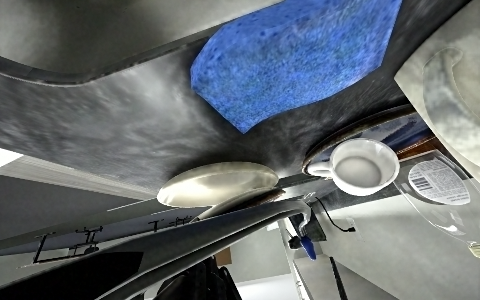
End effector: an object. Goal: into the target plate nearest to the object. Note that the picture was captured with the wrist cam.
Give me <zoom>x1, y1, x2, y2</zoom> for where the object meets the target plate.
<zoom>80, 60, 290, 270</zoom>
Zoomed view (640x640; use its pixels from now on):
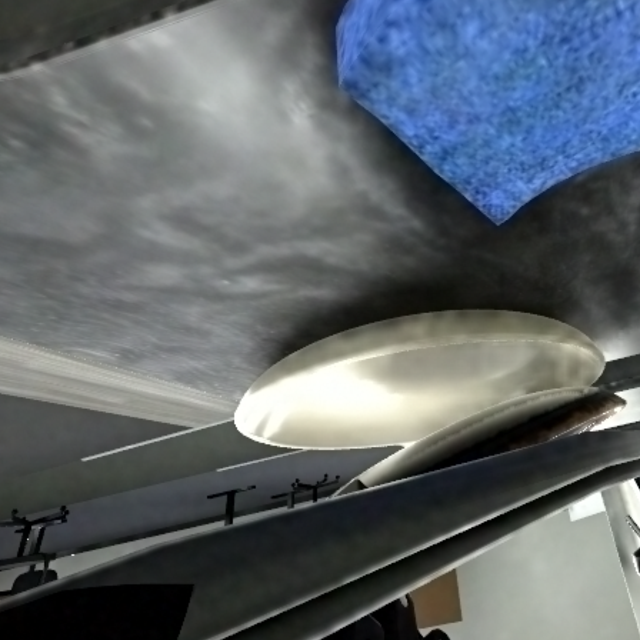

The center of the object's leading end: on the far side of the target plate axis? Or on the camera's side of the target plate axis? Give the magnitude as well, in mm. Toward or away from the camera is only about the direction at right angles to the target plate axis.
Unclear from this view: probably between 11 mm to the camera's side and 5 mm to the far side. I'd look again from closer, or from another side.

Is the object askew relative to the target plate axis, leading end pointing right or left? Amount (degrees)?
16° left
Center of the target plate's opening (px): (434, 407)
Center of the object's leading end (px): (442, 456)
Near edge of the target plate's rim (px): (425, 347)
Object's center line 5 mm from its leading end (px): (445, 464)
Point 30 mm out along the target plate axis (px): (440, 456)
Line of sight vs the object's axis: 82°
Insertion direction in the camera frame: [-0.18, -0.86, 0.48]
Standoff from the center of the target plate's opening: 30 mm
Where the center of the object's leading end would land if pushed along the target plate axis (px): (436, 406)
